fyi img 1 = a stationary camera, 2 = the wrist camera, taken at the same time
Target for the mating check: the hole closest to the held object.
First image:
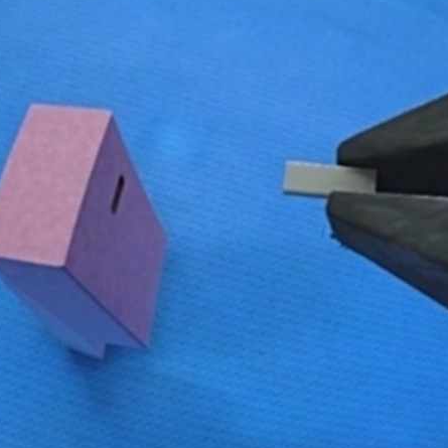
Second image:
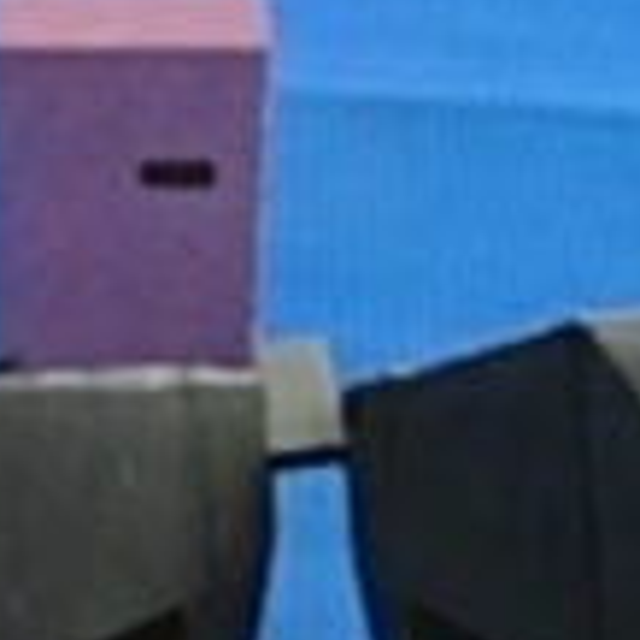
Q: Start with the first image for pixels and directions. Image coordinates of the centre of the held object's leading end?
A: (285, 178)
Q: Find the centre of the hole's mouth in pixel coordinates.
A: (117, 194)
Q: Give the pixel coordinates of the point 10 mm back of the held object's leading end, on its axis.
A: (354, 184)
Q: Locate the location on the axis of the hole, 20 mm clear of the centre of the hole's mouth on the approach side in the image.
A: (252, 210)
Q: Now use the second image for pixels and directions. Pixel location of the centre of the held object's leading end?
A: (286, 351)
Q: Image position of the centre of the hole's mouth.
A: (177, 174)
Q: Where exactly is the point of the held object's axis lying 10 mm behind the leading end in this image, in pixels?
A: (302, 431)
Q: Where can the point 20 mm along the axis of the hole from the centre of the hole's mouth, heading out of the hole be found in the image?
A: (190, 306)
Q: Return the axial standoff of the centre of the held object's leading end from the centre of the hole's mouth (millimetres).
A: 23.8
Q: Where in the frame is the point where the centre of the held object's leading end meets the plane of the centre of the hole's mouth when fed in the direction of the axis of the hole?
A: (259, 188)
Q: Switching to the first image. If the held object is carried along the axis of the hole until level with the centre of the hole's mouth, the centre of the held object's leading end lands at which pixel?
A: (131, 161)
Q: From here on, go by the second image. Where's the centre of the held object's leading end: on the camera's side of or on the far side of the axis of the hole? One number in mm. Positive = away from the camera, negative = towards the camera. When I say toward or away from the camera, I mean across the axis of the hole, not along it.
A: 2.1
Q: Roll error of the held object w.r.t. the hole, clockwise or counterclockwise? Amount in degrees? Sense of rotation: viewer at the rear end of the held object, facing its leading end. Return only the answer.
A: 8° counterclockwise
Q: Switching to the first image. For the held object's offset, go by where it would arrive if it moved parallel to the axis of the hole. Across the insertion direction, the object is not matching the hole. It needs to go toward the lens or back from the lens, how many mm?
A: Toward the lens, 4.0 mm.
